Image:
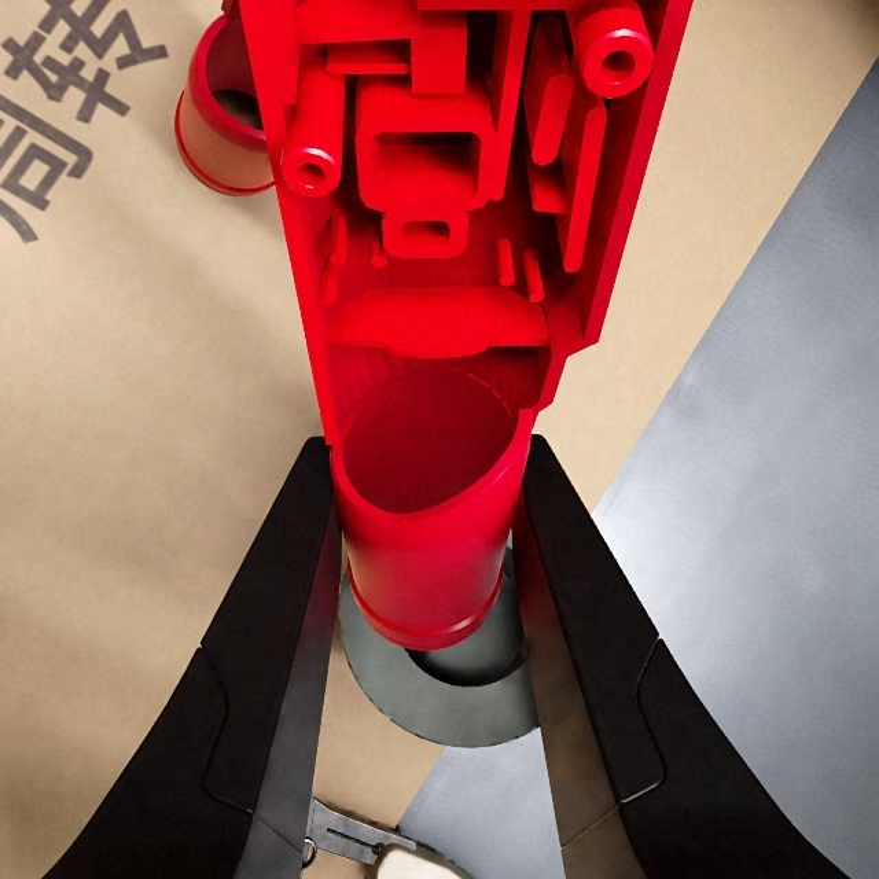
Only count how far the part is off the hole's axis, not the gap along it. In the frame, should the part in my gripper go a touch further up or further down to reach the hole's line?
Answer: down

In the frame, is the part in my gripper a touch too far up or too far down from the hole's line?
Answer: up

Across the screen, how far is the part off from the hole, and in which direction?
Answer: 8 mm to the left

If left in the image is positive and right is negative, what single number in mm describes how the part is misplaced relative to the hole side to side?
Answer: +8 mm

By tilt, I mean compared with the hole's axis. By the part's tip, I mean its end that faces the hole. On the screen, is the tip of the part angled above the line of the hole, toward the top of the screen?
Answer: No
